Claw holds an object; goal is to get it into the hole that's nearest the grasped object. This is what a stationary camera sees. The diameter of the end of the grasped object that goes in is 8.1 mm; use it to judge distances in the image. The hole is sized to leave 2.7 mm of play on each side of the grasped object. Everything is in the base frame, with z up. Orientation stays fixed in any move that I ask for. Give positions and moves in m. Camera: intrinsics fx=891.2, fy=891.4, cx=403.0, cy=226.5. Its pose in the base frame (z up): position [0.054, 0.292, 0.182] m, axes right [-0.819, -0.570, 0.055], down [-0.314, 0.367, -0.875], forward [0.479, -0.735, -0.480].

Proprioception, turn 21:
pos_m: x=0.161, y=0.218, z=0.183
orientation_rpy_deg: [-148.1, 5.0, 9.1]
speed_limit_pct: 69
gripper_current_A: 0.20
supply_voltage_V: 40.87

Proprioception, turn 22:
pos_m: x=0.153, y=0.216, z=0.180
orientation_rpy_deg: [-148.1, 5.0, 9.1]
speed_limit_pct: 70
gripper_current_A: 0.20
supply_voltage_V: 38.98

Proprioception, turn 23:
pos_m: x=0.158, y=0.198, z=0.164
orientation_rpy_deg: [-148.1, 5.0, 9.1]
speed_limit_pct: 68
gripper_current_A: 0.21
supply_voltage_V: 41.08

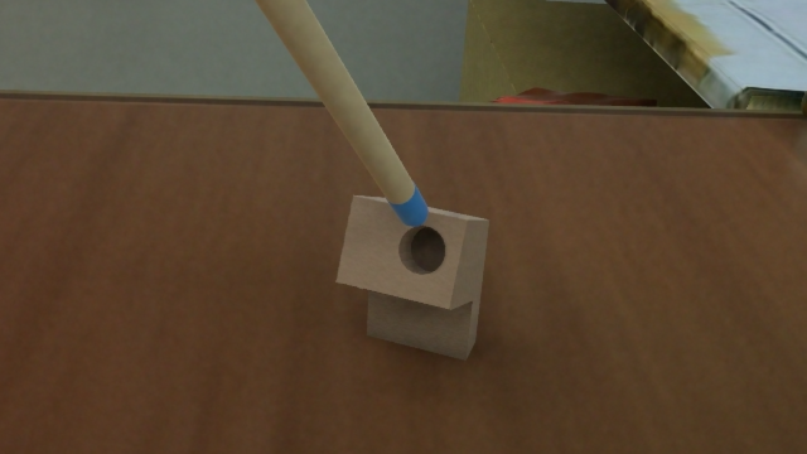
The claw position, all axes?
x=0.158, y=0.198, z=0.164
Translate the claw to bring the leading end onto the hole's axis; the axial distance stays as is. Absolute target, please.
x=0.157, y=0.202, z=0.156
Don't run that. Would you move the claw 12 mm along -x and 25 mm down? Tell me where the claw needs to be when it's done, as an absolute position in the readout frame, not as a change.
x=0.146, y=0.198, z=0.139
